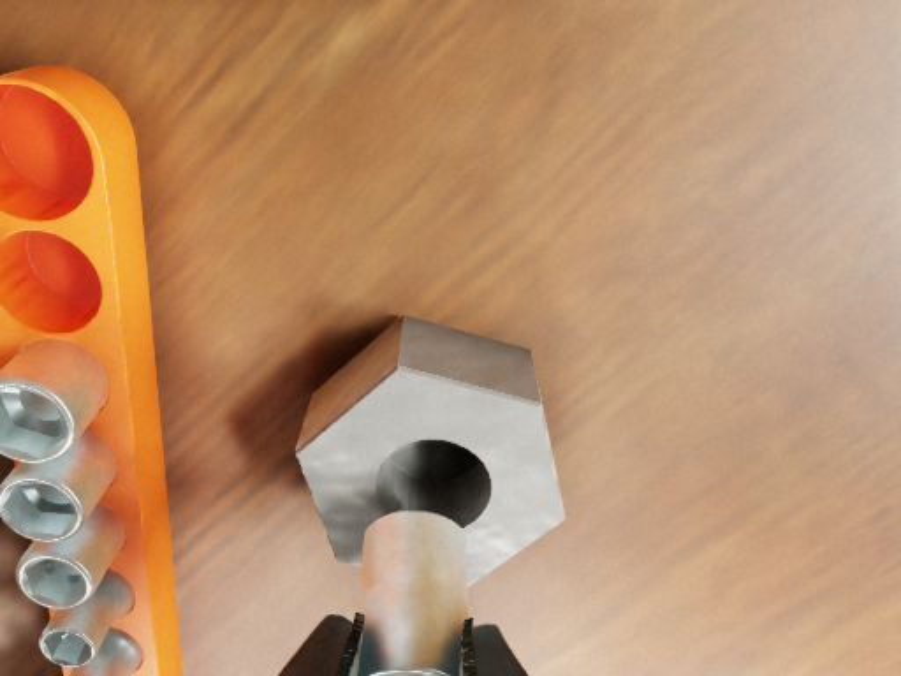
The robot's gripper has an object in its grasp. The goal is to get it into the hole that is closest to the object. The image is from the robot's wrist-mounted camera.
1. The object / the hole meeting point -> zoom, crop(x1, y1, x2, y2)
crop(220, 336, 560, 676)
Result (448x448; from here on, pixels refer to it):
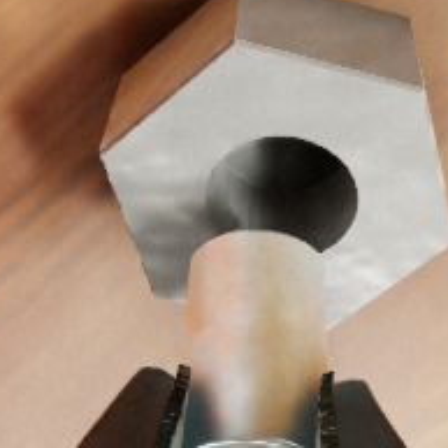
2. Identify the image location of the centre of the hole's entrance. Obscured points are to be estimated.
[281, 200]
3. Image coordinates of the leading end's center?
[258, 264]
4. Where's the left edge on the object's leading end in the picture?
[190, 262]
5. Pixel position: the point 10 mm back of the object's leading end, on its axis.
[253, 356]
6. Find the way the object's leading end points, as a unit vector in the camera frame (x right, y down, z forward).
[0.01, -0.70, 0.71]
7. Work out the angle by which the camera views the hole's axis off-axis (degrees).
37
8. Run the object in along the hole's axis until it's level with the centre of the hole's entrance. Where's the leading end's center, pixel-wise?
[259, 234]
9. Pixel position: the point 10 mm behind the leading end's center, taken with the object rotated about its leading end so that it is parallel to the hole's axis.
[254, 335]
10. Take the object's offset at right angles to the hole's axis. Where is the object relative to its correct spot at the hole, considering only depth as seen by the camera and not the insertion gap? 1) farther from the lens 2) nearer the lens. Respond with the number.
1
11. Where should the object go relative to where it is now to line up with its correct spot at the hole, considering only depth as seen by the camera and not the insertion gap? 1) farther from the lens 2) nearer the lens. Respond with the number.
2
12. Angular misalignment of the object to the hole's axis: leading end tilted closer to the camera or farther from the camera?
closer
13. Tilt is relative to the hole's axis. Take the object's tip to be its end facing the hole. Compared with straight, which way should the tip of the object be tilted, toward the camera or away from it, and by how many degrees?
Away from the camera, 18°
